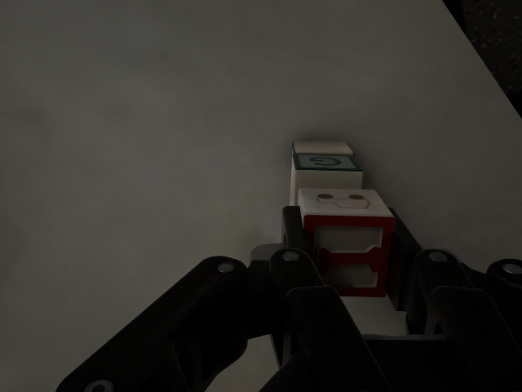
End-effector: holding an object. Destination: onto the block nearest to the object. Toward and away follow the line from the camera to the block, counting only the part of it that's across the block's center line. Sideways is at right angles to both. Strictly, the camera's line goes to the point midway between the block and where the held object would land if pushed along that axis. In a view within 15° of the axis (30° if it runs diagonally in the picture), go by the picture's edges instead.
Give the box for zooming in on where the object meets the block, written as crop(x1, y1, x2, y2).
crop(260, 140, 410, 290)
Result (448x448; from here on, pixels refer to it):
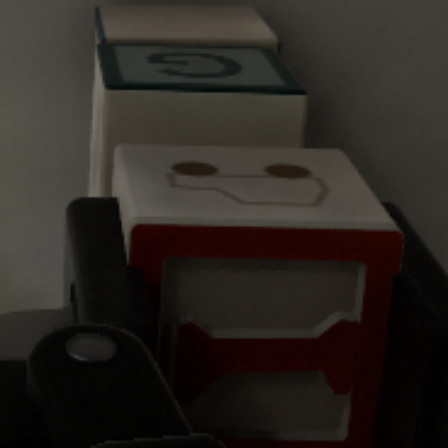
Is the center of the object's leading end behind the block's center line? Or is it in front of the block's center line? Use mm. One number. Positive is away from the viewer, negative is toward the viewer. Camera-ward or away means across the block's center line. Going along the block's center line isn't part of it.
1.7
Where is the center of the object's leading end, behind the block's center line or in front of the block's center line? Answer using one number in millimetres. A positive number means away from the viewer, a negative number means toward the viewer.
1.7
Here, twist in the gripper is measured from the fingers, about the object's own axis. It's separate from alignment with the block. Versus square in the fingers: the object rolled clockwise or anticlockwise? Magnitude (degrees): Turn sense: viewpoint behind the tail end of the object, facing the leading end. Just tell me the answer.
0°
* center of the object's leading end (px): (220, 251)
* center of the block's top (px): (200, 186)
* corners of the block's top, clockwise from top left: (103, 84), (311, 90), (292, 283), (94, 277)
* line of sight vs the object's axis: 23°
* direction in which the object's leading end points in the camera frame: [0.02, -0.32, 0.95]
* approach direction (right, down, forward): [0.02, -0.31, 0.95]
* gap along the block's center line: 22.1 mm
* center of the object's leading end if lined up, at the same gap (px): (219, 239)
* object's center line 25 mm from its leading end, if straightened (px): (249, 330)
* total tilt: 1°
